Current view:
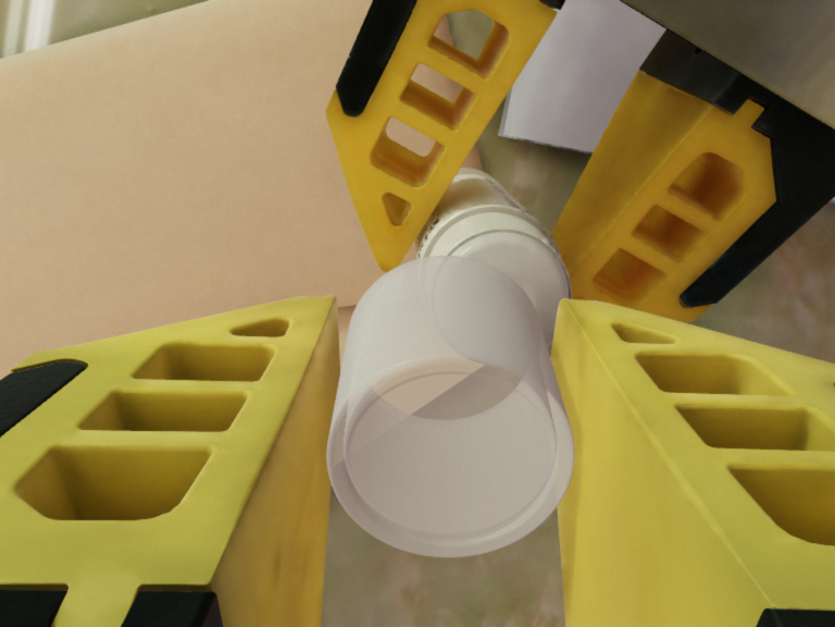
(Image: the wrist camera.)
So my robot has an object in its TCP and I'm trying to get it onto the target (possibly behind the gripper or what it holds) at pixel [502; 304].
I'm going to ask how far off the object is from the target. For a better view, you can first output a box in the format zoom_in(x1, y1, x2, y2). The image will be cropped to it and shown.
zoom_in(170, 80, 650, 560)
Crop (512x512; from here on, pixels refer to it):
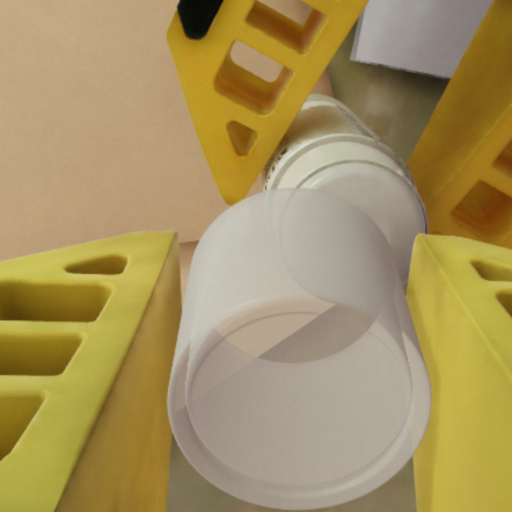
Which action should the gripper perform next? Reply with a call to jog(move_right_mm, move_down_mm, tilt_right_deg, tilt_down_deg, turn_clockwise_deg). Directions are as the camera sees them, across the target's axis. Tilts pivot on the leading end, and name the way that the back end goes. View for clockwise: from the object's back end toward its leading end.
jog(9.3, -0.6, 0, -11, 0)
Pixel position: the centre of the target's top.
(354,239)
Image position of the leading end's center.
(292,282)
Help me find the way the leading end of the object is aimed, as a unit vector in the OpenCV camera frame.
[0.00, -0.44, 0.90]
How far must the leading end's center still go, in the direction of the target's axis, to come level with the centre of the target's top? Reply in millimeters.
19 mm
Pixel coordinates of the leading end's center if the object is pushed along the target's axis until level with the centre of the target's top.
(288,243)
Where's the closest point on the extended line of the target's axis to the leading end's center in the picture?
(368,277)
